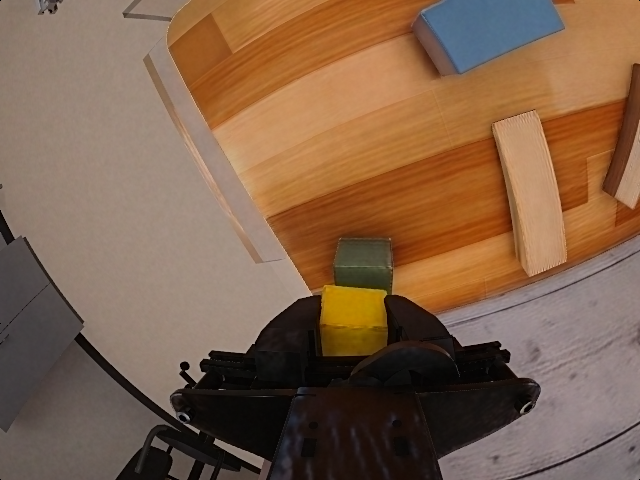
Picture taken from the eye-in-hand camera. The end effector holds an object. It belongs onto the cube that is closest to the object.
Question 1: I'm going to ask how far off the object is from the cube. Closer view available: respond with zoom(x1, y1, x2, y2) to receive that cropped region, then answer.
zoom(280, 220, 450, 390)
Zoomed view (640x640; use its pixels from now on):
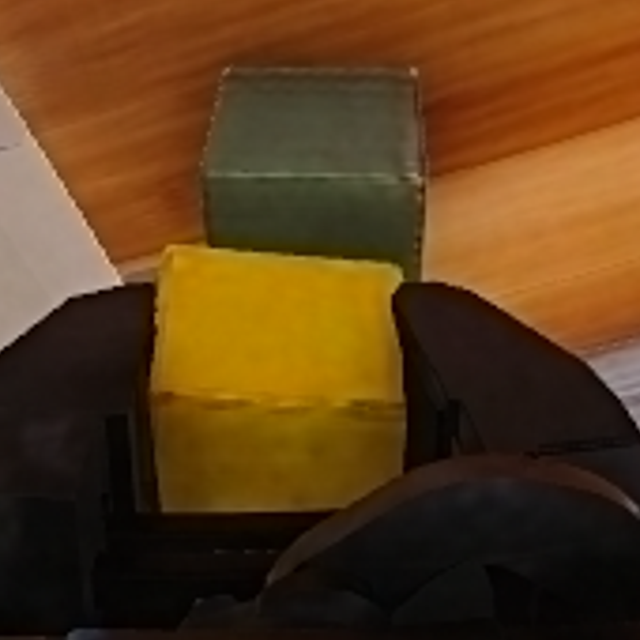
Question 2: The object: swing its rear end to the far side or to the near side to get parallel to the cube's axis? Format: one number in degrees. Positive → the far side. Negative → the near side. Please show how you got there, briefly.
If it were straight, the object would be seen about 46° from end-on
It's seen about 36° from end-on
Its rear end leans 46 - 36 = 10° to the near side, so its leading end points to the far side
So: +10
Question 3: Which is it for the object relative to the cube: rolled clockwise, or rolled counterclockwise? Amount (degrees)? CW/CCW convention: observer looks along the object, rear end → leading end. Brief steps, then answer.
Across its leading end, its midline runs from [155, 336] to [381, 354]
Matched to the cube, that would run from [155, 350] to [383, 341]
So it's rolled about 9° clockwise
So: clockwise, 9 degrees
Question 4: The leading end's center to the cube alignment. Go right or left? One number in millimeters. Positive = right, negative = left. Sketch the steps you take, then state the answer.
Leading end at [269, 346], cube at [313, 262]
Gap along the axis ≈ 16.0 mm
Pushed straight on, it lands at [279, 264]
Its miss has a component of 33.9 px left
Scale that way ≈ 7.24 px/mm
Offset = 33.9 / 7.24 = 4.7 mm
So: +4.7
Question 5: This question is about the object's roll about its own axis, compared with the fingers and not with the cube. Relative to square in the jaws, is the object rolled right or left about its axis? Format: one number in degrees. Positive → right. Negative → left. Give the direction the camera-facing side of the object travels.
+9
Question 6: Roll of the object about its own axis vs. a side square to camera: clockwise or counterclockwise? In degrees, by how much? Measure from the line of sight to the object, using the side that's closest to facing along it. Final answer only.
clockwise, 8 degrees
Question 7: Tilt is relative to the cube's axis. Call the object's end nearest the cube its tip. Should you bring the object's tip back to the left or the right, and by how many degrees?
The right, 5°
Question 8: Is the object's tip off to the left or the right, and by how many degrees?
The left, 5°
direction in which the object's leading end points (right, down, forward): [0.08, -0.37, 0.93]
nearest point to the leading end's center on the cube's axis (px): [307, 344]
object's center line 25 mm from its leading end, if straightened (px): [248, 506]
